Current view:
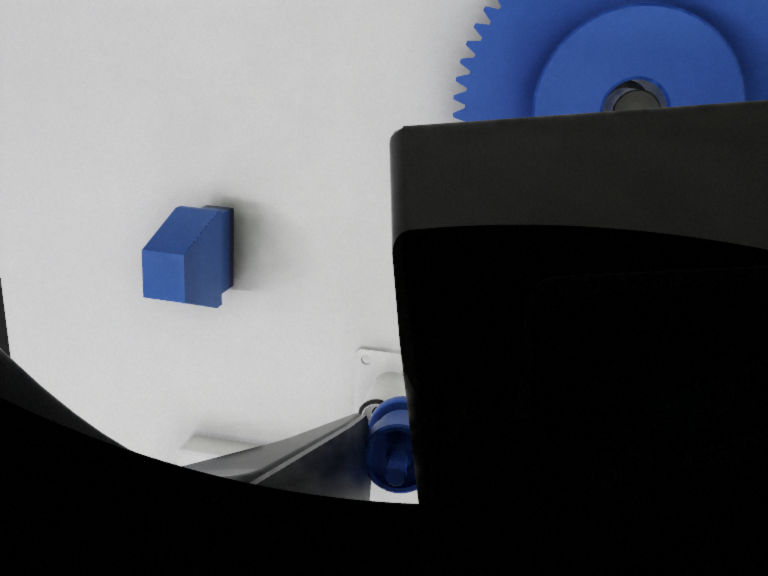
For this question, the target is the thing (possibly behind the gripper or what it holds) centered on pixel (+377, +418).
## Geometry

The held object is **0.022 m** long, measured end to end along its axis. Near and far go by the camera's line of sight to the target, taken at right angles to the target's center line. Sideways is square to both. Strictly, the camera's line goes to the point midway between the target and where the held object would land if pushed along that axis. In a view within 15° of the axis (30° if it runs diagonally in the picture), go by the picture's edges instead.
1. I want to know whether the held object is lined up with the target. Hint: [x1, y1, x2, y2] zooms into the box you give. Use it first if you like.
[310, 350, 470, 510]
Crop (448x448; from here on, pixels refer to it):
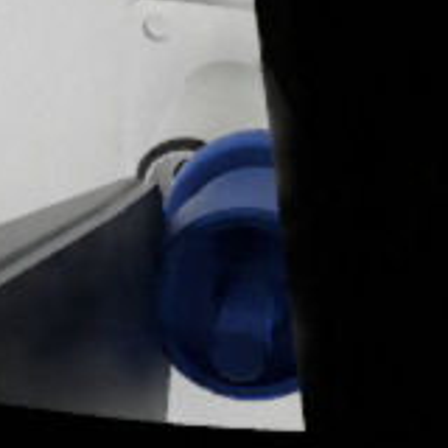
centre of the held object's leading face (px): (263, 222)
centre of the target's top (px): (188, 193)
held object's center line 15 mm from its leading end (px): (248, 306)
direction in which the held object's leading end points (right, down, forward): [0.10, -0.17, 0.98]
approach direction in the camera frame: [0.21, -0.28, 0.94]
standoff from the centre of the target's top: 1.2 mm
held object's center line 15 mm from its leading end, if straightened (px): (222, 330)
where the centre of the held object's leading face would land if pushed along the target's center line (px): (266, 214)
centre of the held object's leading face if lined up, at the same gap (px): (185, 200)
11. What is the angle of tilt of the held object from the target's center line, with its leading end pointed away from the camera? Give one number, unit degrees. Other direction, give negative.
+9
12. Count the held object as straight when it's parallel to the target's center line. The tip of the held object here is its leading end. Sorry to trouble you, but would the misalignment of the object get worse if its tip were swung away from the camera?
Yes
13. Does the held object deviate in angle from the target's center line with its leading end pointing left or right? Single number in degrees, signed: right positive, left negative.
-4
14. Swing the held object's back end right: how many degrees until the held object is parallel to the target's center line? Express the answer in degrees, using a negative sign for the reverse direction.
-4
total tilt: 10 degrees
